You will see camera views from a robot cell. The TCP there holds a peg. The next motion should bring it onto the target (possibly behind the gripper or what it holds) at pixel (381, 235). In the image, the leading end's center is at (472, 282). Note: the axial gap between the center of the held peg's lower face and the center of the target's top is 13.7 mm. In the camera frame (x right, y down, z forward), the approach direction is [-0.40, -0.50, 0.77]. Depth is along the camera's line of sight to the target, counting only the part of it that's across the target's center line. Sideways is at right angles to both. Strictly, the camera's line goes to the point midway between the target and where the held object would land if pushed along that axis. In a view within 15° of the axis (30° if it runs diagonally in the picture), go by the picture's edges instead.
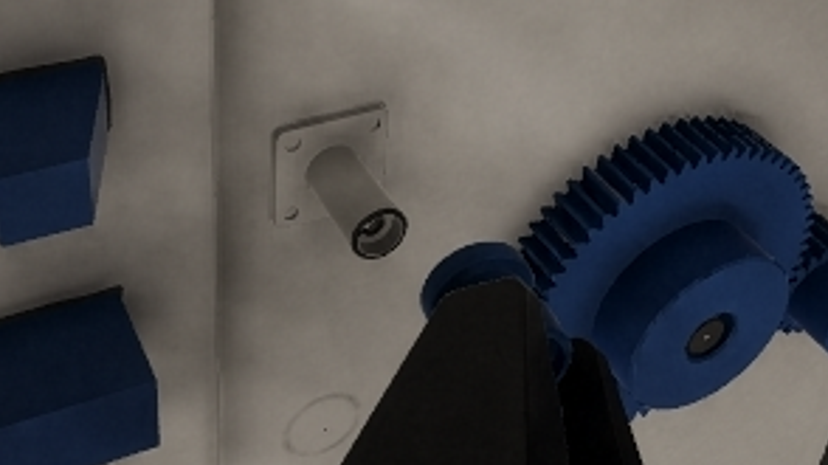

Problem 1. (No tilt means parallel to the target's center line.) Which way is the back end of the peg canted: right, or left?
It's canted left.
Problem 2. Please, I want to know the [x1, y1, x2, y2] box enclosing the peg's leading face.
[418, 238, 524, 324]
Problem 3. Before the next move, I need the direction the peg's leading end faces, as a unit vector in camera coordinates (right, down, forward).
[-0.27, -0.52, 0.81]
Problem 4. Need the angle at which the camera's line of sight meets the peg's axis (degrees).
50 deg
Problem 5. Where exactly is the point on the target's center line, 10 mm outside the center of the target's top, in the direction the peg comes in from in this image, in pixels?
(417, 284)
